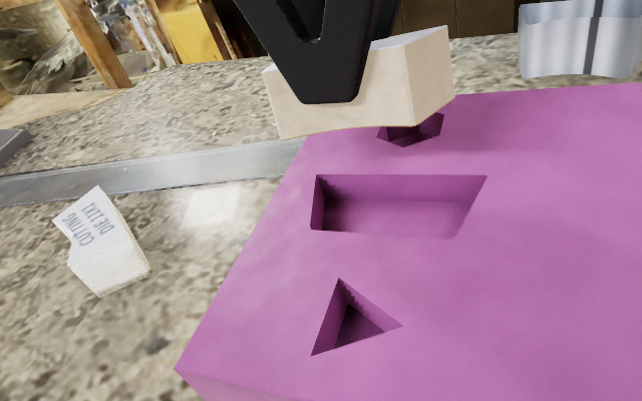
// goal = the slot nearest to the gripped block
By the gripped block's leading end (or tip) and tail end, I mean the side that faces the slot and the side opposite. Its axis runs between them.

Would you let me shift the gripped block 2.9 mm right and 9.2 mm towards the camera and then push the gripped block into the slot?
No. Swing the gripped block's tail end 16.0 degrees towards the camera, pivoting on its leading end. Then make that move, and slide it straight in.
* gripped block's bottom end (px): (356, 120)
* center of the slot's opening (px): (386, 202)
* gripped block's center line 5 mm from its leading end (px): (352, 102)
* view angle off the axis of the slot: 48.0 degrees
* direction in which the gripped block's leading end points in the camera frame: [0.23, 0.88, 0.40]

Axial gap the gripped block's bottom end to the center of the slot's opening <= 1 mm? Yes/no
no
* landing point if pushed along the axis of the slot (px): (371, 184)
